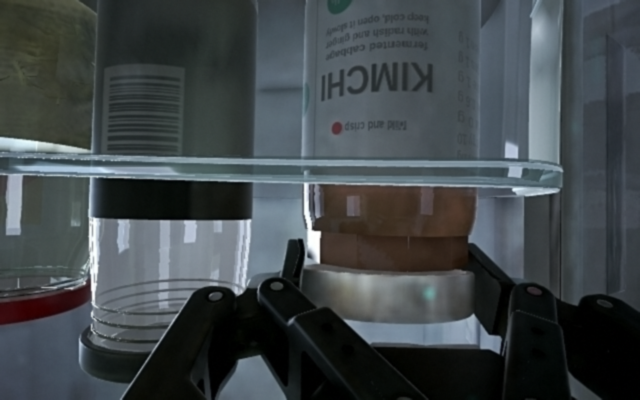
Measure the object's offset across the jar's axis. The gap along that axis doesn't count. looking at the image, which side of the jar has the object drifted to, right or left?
left
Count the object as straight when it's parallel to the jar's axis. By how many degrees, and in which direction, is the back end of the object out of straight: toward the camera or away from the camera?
5°, toward the camera
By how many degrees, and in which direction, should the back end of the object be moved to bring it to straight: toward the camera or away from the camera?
5°, away from the camera
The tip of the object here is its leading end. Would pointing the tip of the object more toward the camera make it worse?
No
